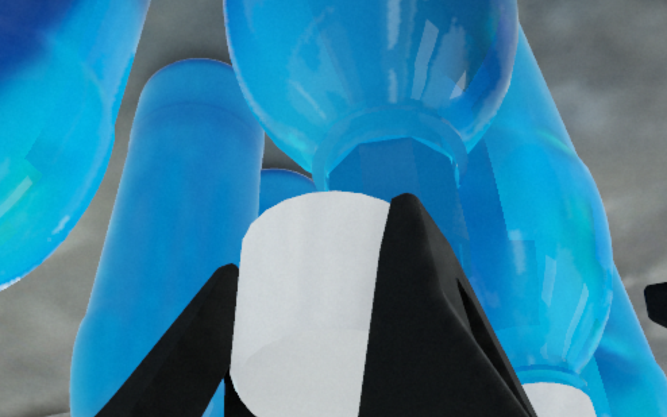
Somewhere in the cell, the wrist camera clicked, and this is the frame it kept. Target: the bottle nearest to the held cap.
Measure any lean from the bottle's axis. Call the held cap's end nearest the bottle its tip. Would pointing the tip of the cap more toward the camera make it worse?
No
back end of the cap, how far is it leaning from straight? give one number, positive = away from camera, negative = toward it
-2°
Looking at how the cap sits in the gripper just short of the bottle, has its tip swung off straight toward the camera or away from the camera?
Its tip has swung 2° away from the camera.
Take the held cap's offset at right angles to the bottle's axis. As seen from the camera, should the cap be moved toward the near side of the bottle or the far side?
far
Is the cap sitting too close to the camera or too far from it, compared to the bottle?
Too close
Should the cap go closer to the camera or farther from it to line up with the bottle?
Farther
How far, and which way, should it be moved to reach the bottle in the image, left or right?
11.8 mm right
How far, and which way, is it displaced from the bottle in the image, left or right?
11.8 mm left
